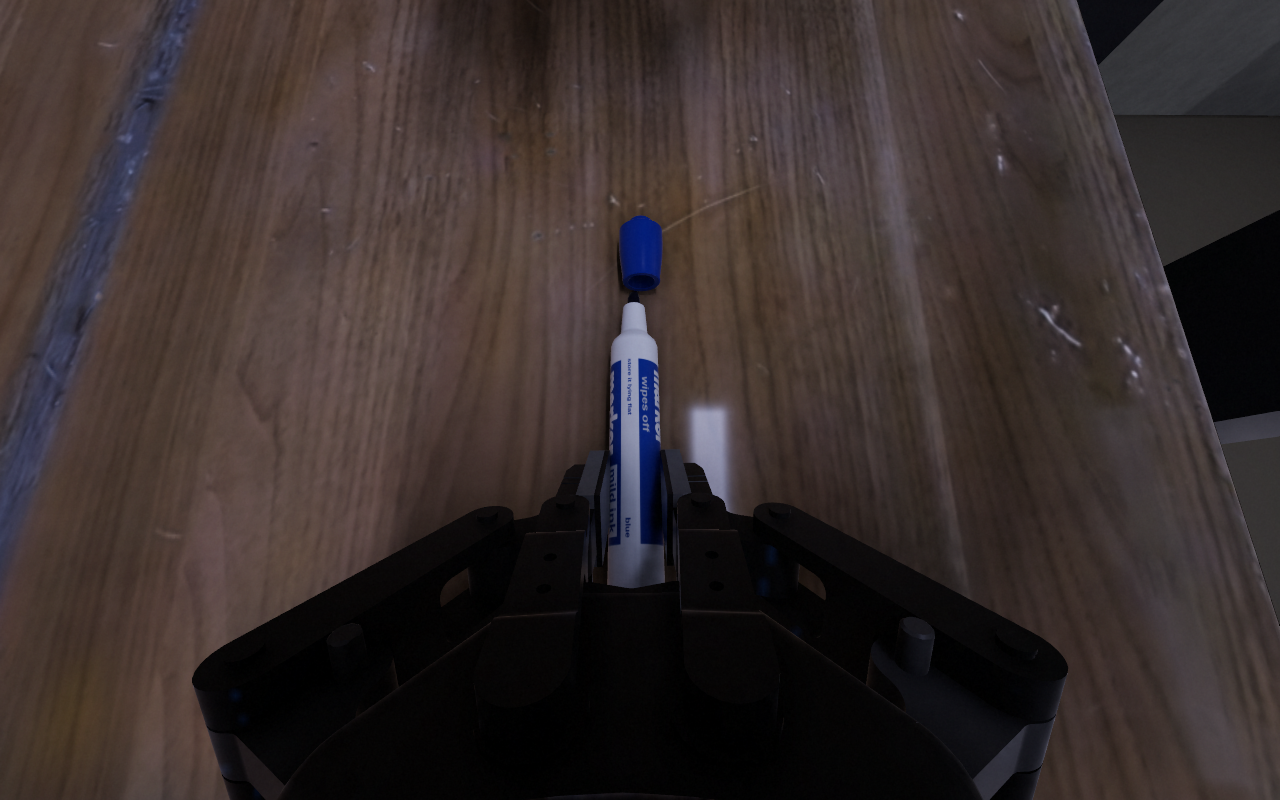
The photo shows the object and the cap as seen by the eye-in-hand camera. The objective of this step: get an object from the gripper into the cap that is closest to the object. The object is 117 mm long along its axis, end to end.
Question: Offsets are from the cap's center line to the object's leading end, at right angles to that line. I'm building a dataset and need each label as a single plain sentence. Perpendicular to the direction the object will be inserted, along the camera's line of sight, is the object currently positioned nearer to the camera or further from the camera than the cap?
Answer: It is positioned further from the camera.

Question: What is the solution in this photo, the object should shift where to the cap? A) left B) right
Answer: B

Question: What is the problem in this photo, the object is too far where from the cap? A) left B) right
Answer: A

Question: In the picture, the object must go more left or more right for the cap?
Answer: More right

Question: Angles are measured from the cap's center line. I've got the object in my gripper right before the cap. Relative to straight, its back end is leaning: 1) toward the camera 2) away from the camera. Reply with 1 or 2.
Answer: 1

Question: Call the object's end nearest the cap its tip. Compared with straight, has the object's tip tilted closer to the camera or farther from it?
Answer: Farther from the camera.

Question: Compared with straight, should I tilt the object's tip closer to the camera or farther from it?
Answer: Closer to the camera.
